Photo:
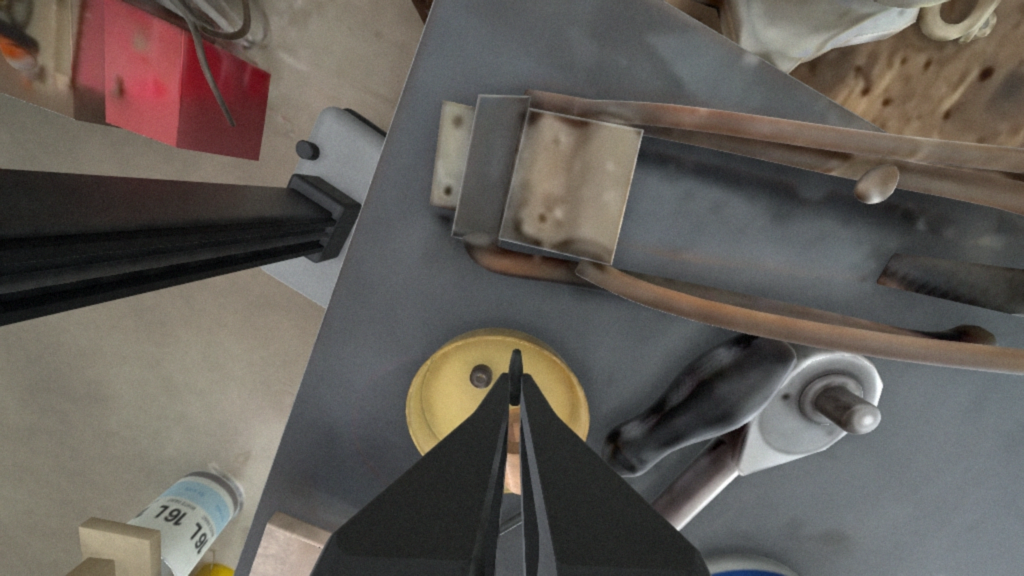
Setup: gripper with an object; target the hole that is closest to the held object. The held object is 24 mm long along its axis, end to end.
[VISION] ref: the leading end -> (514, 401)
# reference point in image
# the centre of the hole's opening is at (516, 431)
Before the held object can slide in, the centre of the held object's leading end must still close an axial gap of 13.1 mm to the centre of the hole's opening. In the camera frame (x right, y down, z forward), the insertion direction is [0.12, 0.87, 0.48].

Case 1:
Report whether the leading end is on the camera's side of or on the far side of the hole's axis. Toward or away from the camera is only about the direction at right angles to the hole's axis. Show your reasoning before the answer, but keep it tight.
Leading end at (514, 401), hole at (516, 431)
Gap along the axis ≈ 13.1 mm
Pushed straight in, it lands at (518, 425)
Its miss has a component of 6.4 px away from the camera
Scale that way ≈ 2.26 px/mm
Offset = 6.4 / 2.26 = 2.8 mm
So: far side

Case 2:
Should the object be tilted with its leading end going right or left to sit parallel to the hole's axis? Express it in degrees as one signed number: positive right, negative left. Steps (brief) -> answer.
Leading end at (514, 401)
20 mm back along its center line: (516, 359)
If it were straight, that would be at (507, 360)
The difference has a component of 8.3 px right
At about 2.94 px/mm, that's 8.3 / 2.94 = 2.8 mm
Its tail end leans asin(2.8 / 20) = 8° that way, so its leading end points left
So: +8
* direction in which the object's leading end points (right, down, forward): [-0.02, 0.89, 0.46]
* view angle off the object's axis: 42°
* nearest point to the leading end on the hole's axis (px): (512, 408)
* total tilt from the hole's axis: 8°
